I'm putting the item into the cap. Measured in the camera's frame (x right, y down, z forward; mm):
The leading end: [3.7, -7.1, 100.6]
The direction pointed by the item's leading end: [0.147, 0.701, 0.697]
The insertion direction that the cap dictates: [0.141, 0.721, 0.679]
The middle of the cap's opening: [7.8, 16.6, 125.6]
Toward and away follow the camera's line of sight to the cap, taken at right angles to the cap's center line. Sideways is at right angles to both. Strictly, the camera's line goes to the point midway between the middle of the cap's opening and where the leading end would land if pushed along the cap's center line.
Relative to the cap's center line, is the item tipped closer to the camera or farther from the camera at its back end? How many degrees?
closer, 2°
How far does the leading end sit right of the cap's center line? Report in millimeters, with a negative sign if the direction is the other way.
1
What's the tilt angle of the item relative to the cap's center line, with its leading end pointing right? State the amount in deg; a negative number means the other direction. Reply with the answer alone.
0
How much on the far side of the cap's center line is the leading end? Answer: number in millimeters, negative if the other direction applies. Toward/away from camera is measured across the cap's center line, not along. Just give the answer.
-2
